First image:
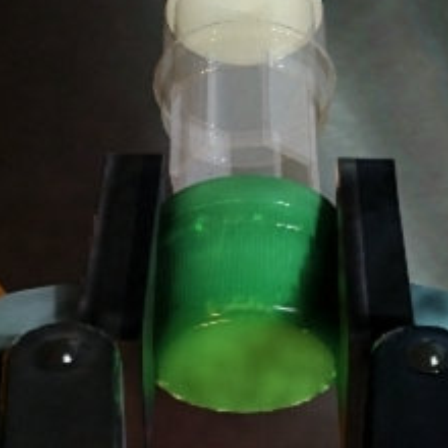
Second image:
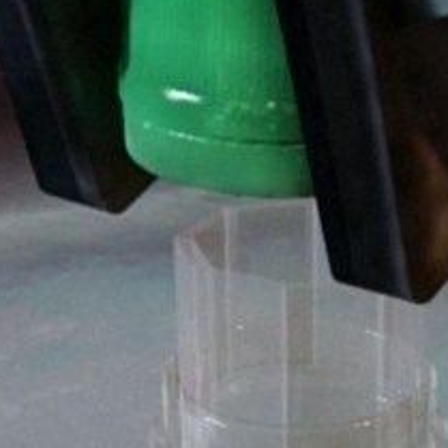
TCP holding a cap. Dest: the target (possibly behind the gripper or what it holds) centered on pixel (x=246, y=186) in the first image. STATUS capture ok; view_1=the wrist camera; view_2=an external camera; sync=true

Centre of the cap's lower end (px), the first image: (247, 231)
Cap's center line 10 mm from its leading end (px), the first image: (247, 298)
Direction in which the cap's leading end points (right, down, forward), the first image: [-0.05, -0.75, 0.66]
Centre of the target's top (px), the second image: (300, 241)
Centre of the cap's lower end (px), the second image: (286, 146)
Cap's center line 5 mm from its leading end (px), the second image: (286, 86)
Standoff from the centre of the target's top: 9 mm
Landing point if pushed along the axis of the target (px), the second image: (286, 248)
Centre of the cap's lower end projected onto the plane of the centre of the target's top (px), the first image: (246, 177)
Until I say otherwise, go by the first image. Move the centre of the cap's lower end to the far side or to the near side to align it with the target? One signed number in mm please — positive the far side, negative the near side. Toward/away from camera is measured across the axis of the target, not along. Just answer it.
2
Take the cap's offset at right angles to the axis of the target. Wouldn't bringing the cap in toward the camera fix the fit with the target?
No
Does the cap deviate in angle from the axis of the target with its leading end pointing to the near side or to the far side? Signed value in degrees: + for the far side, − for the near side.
-0.3
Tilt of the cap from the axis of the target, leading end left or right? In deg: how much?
0.5° right
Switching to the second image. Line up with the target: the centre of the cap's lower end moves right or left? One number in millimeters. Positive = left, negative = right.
-1
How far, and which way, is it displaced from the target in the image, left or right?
1 mm left
